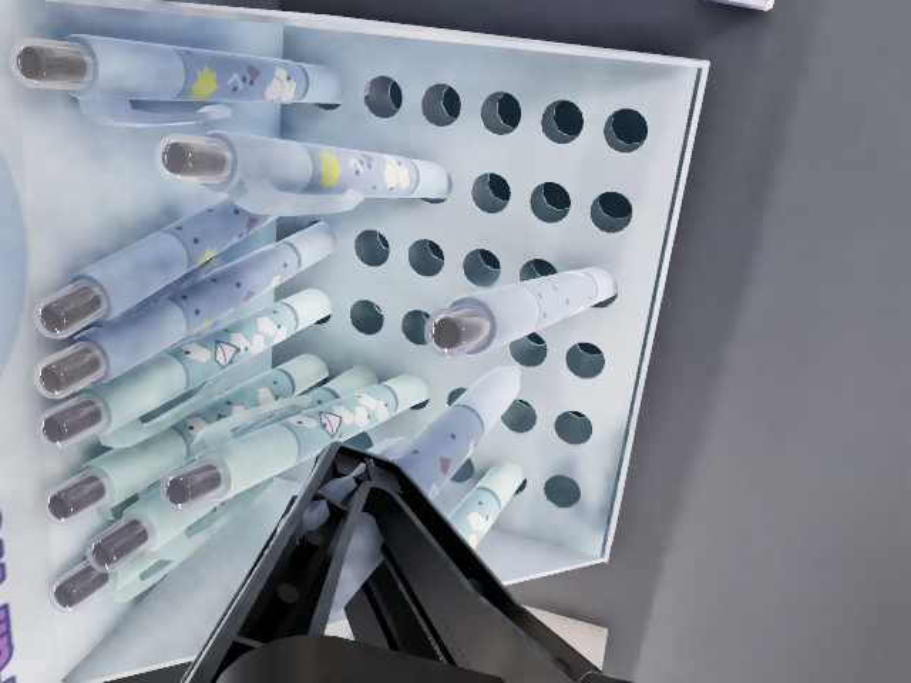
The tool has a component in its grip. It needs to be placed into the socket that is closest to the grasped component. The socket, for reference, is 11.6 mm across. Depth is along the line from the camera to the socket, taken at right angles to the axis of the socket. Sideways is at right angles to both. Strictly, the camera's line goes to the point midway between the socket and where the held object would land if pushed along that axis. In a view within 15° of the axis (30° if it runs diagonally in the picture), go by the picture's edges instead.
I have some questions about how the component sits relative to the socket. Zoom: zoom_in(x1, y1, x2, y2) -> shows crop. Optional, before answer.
zoom_in(440, 310, 590, 460)
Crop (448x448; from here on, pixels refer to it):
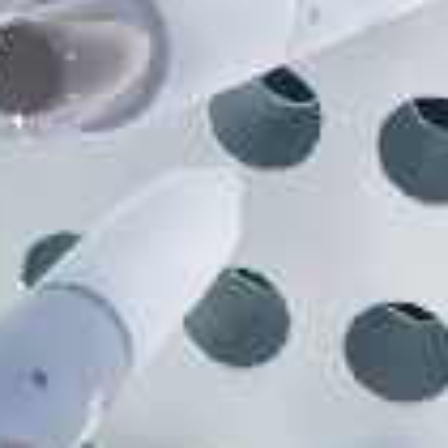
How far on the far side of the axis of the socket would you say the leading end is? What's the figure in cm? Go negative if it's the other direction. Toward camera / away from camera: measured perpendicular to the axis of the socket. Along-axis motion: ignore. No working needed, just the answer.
-0.04
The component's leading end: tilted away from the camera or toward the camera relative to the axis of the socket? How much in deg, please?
Away, 5°
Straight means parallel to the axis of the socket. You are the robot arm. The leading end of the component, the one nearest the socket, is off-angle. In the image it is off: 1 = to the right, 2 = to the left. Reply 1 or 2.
1
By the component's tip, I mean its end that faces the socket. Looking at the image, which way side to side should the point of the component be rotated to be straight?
Left
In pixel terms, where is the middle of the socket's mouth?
[264, 118]
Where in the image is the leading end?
[227, 179]
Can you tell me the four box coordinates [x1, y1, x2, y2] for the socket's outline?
[206, 63, 321, 173]
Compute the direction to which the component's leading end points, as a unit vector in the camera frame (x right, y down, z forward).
[0.31, -0.22, 0.93]
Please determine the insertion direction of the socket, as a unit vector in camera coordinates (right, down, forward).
[0.26, -0.33, 0.91]
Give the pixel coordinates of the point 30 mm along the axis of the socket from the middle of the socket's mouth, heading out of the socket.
[200, 234]
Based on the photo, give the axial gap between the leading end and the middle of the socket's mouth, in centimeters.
1.79 cm
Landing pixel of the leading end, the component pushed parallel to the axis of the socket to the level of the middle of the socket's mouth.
[263, 114]
